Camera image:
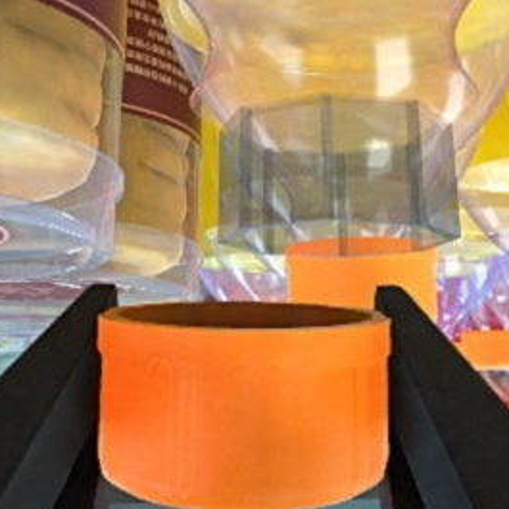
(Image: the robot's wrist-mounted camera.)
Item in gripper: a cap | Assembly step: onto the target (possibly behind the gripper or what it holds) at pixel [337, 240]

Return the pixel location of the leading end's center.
[244, 313]
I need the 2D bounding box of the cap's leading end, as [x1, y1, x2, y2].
[98, 300, 391, 331]
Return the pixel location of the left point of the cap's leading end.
[100, 311]
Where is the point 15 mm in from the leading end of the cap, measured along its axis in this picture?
[243, 462]
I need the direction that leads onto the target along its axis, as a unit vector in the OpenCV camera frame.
[0.00, -0.92, 0.38]
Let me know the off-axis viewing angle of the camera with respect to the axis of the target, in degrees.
81°
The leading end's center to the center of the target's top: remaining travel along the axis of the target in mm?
7.3 mm
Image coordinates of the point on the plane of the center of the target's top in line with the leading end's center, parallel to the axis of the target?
[245, 245]
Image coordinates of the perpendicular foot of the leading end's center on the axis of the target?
[339, 311]
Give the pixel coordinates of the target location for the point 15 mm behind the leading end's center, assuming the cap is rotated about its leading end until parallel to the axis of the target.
[244, 466]
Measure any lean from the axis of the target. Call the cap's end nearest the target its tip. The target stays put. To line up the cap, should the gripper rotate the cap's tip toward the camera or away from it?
Rotate the tip 11° away from the camera.
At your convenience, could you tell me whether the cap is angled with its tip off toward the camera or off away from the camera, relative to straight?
Toward
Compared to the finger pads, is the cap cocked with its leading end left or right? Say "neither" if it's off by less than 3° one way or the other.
neither
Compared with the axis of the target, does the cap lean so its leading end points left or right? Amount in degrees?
right, 1°
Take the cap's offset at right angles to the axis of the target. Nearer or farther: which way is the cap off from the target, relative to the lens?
Farther
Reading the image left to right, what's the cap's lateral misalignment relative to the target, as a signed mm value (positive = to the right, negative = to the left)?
-10.1 mm
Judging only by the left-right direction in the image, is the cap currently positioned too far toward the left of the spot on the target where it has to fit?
Yes
